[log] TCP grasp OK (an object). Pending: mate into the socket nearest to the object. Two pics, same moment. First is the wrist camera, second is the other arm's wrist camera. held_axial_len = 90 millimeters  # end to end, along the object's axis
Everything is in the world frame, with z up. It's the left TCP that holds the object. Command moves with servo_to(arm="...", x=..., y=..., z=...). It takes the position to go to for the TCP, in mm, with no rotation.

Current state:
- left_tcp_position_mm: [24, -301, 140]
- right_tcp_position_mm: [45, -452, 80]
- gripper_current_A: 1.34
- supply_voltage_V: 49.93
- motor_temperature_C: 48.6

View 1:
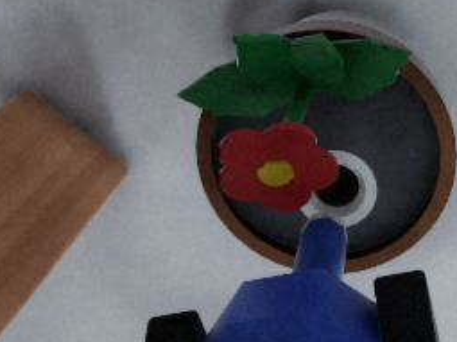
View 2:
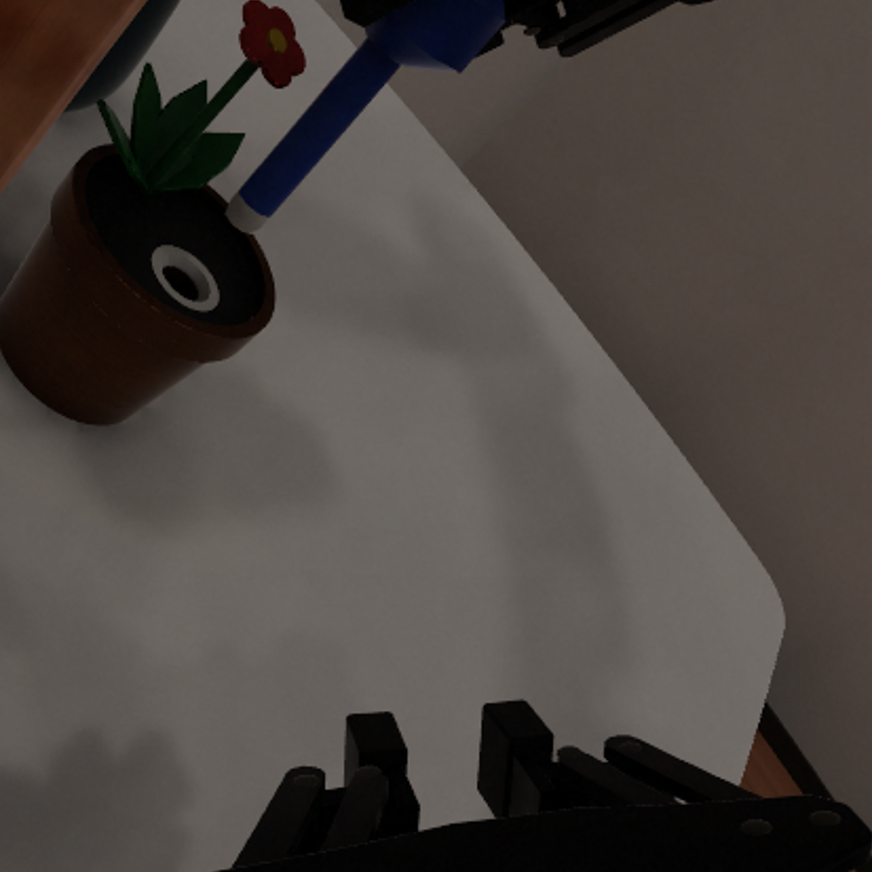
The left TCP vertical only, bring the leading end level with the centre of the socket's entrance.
servo_to(arm="left", x=24, y=-301, z=117)
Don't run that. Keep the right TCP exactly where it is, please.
servo_to(arm="right", x=45, y=-452, z=80)
